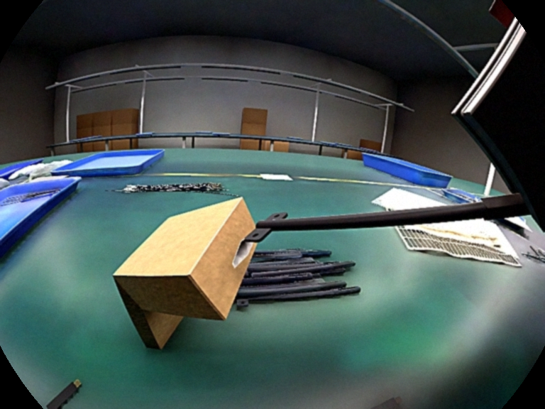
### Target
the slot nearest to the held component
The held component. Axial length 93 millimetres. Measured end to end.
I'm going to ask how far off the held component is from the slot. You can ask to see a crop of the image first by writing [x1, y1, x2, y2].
[120, 60, 440, 380]
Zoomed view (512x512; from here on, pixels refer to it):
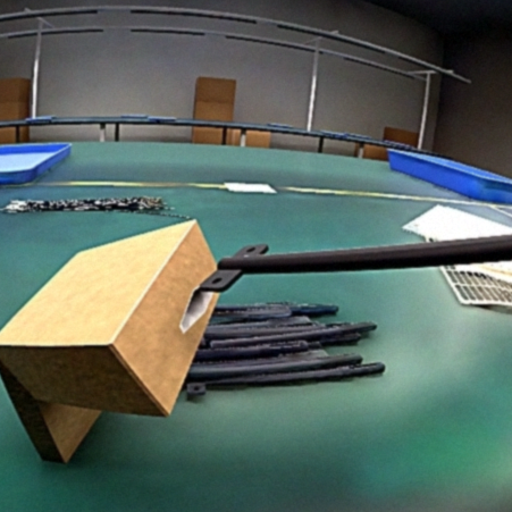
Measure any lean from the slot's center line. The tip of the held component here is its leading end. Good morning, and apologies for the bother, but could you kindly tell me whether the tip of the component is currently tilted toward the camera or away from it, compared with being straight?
Away
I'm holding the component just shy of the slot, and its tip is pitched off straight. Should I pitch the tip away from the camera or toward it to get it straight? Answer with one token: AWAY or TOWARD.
TOWARD
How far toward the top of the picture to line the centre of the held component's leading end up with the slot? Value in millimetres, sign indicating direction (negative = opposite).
-7
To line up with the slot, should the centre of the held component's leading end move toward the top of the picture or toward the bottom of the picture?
down
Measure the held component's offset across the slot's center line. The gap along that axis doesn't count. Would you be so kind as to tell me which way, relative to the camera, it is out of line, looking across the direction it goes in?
Toward the camera
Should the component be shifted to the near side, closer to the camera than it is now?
No
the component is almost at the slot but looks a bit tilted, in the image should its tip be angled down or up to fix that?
its tip should be angled down.
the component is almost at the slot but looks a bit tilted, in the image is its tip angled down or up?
its tip is angled up.
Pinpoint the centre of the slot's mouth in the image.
(199, 301)
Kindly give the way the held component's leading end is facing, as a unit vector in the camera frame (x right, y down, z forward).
[-0.76, 0.09, 0.64]
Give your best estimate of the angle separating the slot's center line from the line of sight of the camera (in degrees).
61
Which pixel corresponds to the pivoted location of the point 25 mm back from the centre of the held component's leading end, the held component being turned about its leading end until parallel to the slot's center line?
(334, 242)
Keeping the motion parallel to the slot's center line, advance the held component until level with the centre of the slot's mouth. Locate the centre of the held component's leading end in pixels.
(187, 273)
